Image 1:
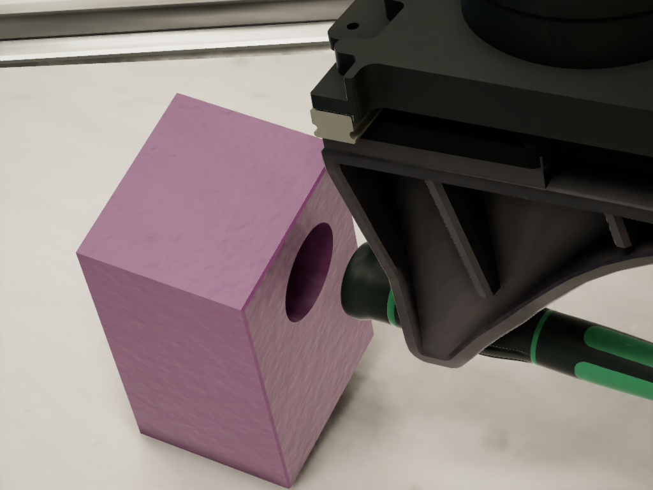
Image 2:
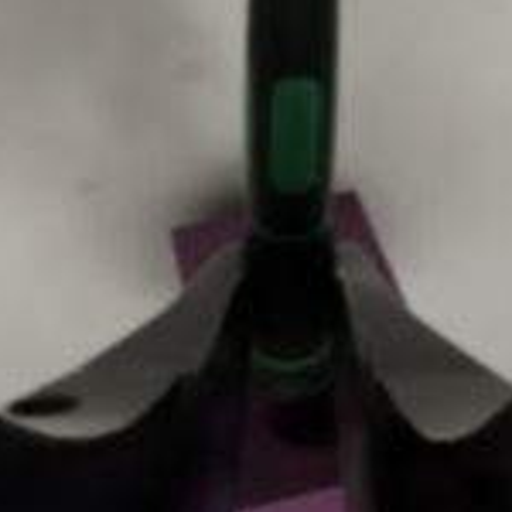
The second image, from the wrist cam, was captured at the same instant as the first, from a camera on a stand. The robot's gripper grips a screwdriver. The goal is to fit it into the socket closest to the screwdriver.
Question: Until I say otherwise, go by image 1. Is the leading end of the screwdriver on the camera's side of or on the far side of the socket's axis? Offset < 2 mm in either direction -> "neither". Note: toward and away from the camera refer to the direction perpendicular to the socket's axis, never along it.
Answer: Far side
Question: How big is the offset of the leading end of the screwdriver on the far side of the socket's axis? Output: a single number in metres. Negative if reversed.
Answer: 0.005
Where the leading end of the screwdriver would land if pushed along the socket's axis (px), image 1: [320, 264]
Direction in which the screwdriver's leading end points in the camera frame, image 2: [-0.03, 0.65, 0.76]
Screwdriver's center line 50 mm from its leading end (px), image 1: [552, 339]
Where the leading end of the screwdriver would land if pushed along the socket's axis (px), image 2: [289, 390]
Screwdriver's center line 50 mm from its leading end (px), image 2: [289, 200]
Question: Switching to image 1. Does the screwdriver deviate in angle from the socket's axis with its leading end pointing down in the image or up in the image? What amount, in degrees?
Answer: Down, 1°
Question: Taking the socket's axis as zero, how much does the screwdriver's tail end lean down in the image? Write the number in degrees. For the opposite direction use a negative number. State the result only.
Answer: -1
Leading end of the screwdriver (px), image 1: [357, 277]
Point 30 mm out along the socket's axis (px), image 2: [309, 308]
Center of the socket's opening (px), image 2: [314, 397]
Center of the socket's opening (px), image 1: [309, 272]
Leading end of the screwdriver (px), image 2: [286, 364]
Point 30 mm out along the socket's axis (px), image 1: [427, 312]
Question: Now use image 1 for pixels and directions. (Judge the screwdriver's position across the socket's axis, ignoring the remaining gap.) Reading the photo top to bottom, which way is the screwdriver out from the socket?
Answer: Toward the top
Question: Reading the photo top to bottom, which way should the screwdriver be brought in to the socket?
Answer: Toward the bottom
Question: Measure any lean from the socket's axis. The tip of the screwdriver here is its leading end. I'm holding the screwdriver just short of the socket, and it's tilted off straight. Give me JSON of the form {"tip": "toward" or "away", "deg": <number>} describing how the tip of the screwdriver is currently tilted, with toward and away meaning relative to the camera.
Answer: {"tip": "away", "deg": 6}
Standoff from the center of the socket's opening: 0.010 m
